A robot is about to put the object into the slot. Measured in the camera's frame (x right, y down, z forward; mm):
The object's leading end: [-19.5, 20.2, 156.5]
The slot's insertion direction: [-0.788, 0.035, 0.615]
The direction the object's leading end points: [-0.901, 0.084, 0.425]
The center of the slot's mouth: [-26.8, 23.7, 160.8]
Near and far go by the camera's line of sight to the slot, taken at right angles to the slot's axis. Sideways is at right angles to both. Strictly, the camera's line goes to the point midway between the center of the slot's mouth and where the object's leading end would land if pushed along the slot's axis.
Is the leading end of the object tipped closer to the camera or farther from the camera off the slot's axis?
Closer
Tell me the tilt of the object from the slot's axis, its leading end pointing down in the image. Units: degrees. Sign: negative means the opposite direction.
5
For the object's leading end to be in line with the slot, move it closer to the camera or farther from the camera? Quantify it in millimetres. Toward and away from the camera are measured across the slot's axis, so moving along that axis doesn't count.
Closer, 1 mm
